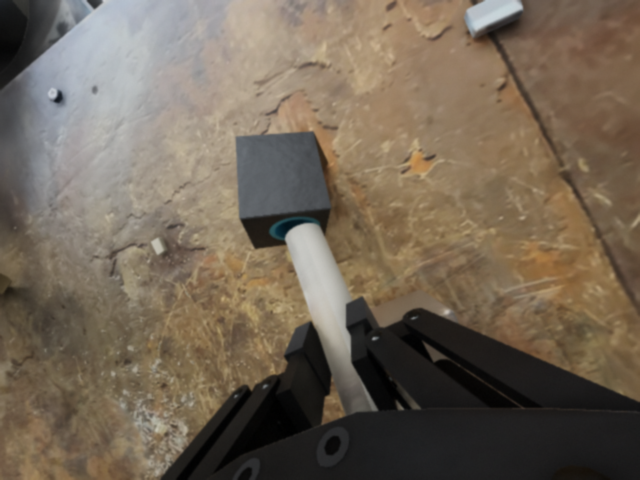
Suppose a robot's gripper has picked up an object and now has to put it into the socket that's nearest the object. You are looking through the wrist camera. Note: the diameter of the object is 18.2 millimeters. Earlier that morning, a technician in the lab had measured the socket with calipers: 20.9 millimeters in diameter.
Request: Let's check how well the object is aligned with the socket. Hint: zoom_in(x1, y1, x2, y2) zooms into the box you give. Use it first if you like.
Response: zoom_in(180, 170, 420, 410)
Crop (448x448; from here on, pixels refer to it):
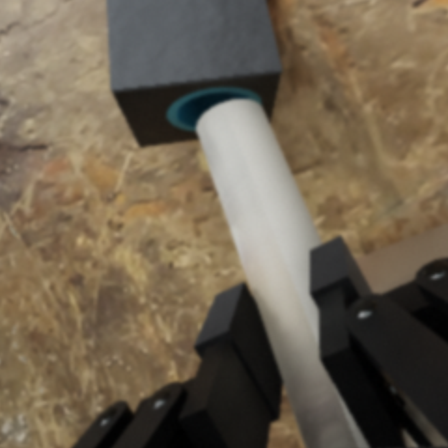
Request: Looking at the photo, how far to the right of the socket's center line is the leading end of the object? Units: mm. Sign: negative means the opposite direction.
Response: 3.5
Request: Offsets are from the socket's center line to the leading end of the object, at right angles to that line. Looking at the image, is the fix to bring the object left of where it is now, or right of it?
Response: The fix is to bring it left.
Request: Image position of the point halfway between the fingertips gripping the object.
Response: x=298, y=298
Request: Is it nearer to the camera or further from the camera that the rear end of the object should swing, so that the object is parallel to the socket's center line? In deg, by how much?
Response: Further, 8°
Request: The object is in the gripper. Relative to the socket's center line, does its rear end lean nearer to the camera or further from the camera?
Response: Nearer
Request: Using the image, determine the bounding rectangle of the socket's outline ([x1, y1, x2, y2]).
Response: [176, 92, 252, 127]
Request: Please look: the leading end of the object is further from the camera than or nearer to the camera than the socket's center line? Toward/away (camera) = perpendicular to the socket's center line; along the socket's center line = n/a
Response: Nearer
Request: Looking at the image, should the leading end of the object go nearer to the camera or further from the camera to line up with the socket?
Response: Further
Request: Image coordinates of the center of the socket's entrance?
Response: x=215, y=111
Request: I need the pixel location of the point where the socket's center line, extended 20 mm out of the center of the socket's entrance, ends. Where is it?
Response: x=226, y=180
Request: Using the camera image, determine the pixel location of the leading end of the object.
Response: x=230, y=120
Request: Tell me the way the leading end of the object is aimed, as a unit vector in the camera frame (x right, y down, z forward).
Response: [-0.34, -0.80, 0.49]
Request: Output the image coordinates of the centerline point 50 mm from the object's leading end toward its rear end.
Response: x=304, y=312
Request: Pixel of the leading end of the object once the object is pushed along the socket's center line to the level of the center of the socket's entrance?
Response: x=227, y=103
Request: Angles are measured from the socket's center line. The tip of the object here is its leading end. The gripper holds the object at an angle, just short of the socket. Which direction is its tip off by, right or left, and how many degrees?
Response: Left, 10 degrees
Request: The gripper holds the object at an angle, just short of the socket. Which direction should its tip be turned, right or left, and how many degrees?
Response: Right, 10 degrees
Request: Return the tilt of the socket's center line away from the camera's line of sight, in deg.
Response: 63°
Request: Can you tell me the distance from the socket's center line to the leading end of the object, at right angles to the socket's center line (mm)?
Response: 4.8 mm
